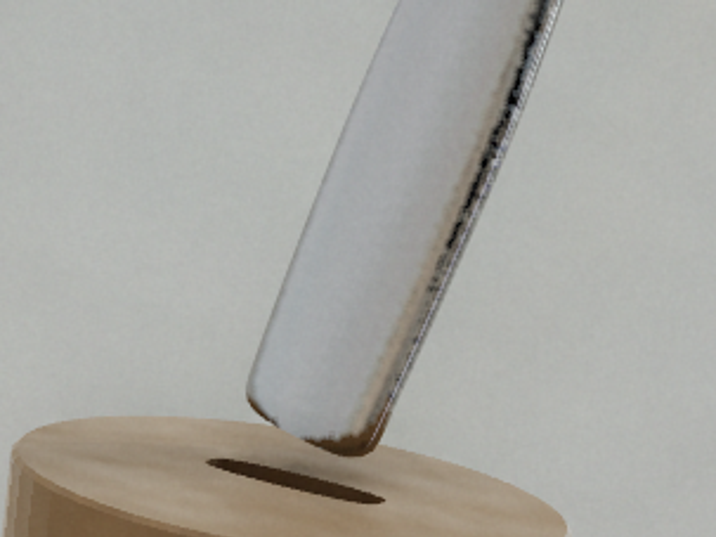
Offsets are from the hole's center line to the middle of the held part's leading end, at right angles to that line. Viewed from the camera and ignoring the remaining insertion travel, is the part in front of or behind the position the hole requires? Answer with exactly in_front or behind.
behind
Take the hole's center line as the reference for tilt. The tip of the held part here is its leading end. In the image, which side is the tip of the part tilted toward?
Left
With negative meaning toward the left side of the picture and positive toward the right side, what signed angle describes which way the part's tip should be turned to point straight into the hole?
+13°
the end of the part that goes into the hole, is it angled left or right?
left
